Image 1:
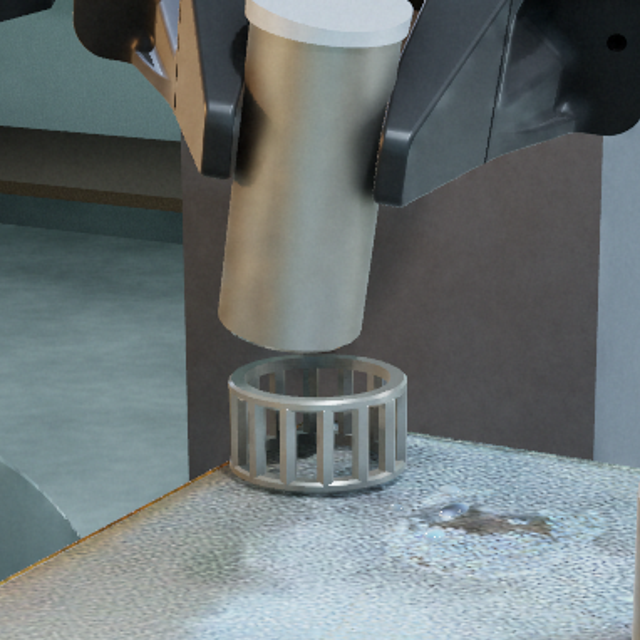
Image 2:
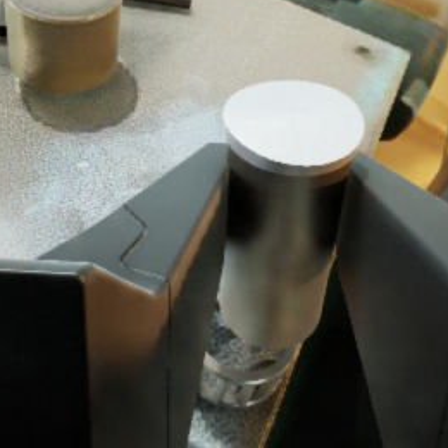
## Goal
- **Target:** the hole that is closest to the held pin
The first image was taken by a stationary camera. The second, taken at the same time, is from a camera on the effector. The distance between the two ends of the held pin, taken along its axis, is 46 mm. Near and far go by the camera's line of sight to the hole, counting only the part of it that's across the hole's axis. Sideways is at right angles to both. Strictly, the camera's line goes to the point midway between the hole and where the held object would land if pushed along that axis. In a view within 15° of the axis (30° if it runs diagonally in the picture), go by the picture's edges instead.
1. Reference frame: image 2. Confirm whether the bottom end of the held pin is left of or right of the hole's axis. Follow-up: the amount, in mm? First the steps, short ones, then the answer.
Lower end at (269, 303), hole at (243, 319)
Gap along the axis ≈ 7.5 mm
Pushed straight in, it lands at (261, 321)
Its miss has a component of 18.1 px right
Scale that way ≈ 5.02 px/mm
Offset = 18.1 / 5.02 = 3.6 mm
Answer: 3.6 mm right
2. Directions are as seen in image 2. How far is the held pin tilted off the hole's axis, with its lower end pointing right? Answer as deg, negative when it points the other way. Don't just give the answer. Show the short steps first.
Lower end at (269, 303)
30 mm back along its center line: (283, 191)
If it were straight, that would be at (311, 214)
The difference has a component of 34.8 px left
At about 6.17 px/mm, that's 34.8 / 6.17 = 5.6 mm
Its top leans asin(5.6 / 30) = 11° that way, so its lower end points right
Answer: +11
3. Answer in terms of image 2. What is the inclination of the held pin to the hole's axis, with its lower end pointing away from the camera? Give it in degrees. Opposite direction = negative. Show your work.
Lower end at (269, 303)
30 mm back along its center line: (283, 191)
If it were straight, that would be at (311, 214)
The difference has a component of 12.2 px farther from the camera
At about 4.71 px/mm, that's 12.2 / 4.71 = 2.6 mm
Its top leans asin(2.6 / 30) = 5° that way, so its lower end points closer to the camera
Answer: -5
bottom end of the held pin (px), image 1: (289, 323)
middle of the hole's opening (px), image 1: (317, 376)
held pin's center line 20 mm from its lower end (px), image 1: (306, 188)
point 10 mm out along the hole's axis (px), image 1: (317, 306)
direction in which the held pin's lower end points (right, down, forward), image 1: [-0.11, 0.89, 0.44]
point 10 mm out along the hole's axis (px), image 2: (253, 295)
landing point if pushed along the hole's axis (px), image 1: (289, 376)
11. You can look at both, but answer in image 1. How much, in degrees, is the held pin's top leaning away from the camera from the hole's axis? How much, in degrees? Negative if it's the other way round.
-10
